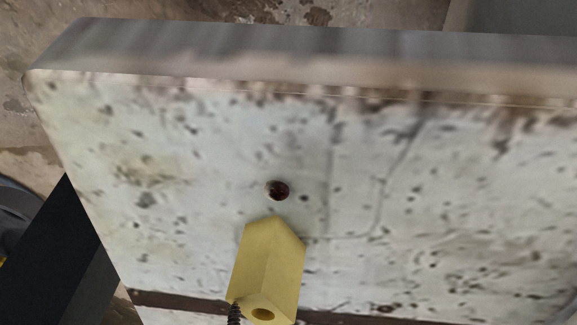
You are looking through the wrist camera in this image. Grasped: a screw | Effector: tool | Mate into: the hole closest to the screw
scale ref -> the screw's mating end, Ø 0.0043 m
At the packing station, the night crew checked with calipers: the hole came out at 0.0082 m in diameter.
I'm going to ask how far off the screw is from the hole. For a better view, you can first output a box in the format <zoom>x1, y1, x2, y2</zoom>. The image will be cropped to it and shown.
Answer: <zoom>160, 175, 310, 325</zoom>
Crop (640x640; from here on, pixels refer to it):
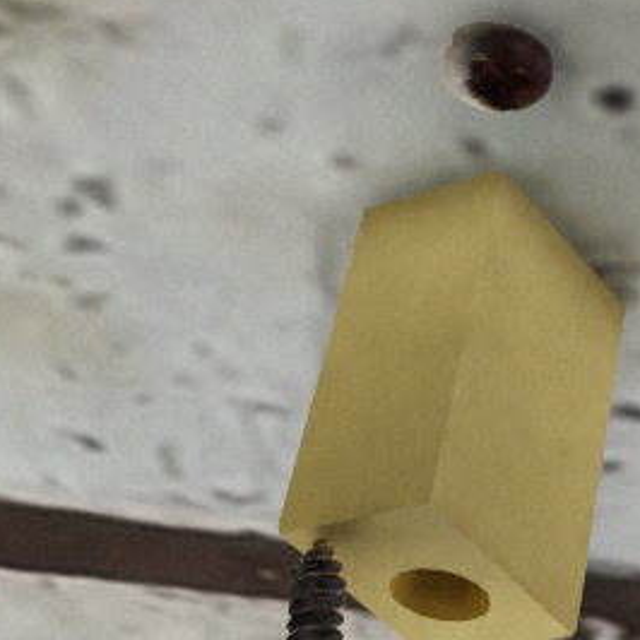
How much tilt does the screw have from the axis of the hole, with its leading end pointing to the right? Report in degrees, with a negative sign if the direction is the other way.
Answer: -9
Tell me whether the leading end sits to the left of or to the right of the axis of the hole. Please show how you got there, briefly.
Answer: Leading end at [319, 543], hole at [439, 595]
Gap along the axis ≈ 0.4 mm
Pushed straight in, it lands at [321, 538]
Its miss has a component of 128.5 px to the left
Scale that way ≈ 12.68 px/mm
Offset = 128.5 / 12.68 = 10.1 mm
Answer: Left
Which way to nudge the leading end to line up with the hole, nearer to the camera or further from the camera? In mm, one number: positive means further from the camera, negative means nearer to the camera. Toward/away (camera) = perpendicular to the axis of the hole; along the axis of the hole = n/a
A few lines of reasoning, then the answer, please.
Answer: Leading end at [319, 543], hole at [439, 595]
Gap along the axis ≈ 0.4 mm
Pushed straight in, it lands at [321, 538]
Its miss has a component of 29.8 px nearer to the camera
Scale that way ≈ 6.1 px/mm
Offset = 29.8 / 6.1 = 4.9 mm
Answer: 4.9
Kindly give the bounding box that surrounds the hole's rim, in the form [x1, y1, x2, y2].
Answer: [389, 568, 490, 621]
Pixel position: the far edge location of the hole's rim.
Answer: [433, 619]
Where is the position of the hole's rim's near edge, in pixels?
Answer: [446, 571]
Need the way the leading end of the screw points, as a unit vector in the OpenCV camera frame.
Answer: [-0.01, -0.71, 0.71]
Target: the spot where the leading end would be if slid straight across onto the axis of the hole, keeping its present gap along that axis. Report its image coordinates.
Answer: [438, 600]
